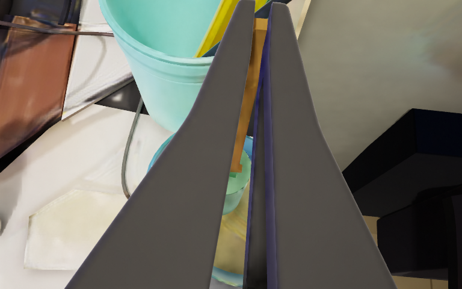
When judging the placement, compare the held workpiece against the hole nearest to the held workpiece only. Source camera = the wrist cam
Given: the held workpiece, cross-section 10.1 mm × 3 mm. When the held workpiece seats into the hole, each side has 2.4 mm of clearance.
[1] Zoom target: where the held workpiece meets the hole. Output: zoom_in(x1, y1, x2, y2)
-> zoom_in(180, 140, 280, 240)
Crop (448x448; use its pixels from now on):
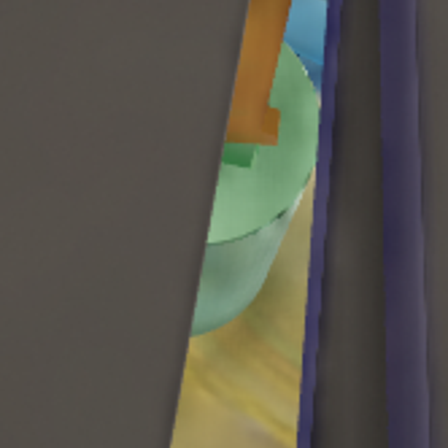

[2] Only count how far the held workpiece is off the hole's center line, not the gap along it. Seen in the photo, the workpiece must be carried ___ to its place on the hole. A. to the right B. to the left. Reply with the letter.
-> B

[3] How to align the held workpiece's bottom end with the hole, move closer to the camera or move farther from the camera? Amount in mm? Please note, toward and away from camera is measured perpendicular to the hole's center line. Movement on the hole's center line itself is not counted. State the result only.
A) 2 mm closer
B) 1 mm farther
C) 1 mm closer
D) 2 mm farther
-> D

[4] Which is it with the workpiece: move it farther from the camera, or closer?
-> Move it farther from the camera, 2 mm.

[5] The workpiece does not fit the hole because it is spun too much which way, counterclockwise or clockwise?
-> counterclockwise

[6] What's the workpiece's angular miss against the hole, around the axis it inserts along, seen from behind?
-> 9 degrees counterclockwise

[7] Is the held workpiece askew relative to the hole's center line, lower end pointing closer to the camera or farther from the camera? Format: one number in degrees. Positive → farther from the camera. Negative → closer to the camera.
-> 0

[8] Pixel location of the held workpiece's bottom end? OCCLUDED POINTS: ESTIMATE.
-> [232, 129]

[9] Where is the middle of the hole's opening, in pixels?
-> [196, 121]

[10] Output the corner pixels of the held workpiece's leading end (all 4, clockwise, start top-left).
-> [186, 112], [279, 118], [277, 146], [184, 139]

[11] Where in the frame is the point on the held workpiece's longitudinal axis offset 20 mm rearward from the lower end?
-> [242, 70]

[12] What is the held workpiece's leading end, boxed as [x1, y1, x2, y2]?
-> [184, 112, 279, 146]

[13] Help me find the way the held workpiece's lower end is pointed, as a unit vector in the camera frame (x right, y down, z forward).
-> [-0.05, 0.34, 0.94]

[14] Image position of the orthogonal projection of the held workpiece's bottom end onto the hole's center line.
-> [199, 105]

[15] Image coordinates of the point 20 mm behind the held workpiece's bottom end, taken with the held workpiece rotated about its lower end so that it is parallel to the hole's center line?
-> [247, 71]

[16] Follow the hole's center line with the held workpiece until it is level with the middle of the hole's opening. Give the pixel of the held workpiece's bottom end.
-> [227, 144]

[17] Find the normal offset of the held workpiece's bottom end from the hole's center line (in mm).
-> 4
